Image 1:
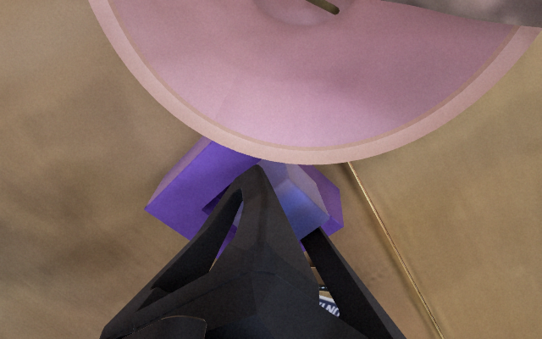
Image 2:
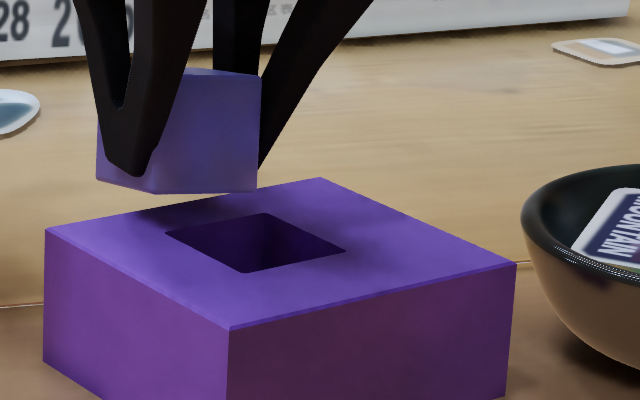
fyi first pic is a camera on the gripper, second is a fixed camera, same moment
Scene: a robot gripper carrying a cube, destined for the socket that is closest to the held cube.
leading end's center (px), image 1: [273, 183]
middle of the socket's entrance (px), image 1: [240, 210]
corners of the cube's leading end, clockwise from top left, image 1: [229, 184], [278, 144], [316, 182], [268, 217]
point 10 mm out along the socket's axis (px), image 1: [237, 223]
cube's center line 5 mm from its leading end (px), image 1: [274, 189]
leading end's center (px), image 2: [175, 187]
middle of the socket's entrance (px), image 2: [255, 241]
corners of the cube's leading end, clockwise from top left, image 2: [93, 180], [195, 179], [258, 193], [152, 195]
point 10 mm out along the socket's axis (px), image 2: [257, 200]
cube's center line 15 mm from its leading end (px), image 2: [177, 123]
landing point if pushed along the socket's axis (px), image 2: [174, 208]
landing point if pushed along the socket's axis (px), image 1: [274, 176]

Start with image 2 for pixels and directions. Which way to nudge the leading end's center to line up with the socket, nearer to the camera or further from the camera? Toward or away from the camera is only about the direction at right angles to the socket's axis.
nearer

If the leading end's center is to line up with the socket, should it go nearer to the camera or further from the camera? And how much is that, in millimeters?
21.2 mm nearer

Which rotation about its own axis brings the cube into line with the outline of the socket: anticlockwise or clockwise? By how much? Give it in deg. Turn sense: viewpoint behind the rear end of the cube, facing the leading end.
6 degrees anticlockwise

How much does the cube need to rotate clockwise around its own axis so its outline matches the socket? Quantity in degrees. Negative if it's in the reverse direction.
-6

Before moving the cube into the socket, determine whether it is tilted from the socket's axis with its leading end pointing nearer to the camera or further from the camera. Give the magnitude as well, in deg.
12 degrees nearer

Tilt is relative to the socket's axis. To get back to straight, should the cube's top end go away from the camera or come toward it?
Toward

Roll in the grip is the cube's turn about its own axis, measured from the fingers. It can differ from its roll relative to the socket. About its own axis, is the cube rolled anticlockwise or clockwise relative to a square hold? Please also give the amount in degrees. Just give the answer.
2 degrees clockwise

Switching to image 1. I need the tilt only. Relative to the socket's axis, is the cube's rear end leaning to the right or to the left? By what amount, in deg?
11 degrees right

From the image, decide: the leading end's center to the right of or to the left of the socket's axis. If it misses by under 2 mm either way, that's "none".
right

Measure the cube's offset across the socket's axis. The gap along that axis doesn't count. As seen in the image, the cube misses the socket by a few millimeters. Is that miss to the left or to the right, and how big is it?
To the right, 13.1 mm

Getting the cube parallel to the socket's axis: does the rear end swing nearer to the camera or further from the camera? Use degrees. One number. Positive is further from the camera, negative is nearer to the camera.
+4

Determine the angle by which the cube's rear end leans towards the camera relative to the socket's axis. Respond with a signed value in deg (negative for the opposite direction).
+4
